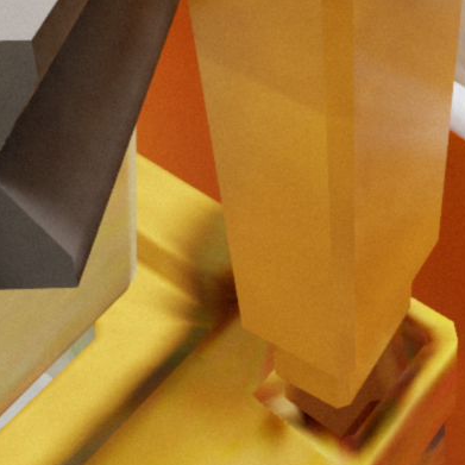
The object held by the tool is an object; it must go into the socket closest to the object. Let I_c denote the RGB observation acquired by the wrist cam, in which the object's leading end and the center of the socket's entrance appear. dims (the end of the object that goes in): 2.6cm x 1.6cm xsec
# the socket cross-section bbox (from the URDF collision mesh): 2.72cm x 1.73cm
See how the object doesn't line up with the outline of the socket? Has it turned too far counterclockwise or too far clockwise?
counterclockwise
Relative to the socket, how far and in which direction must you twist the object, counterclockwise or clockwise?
Twist it 7° clockwise.
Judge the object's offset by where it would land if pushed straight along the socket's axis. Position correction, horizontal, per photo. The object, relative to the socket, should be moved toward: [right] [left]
Right
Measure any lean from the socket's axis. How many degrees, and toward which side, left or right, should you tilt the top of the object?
3 degrees, left
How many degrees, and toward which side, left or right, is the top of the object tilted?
3 degrees, right
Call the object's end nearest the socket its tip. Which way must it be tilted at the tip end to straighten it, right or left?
right
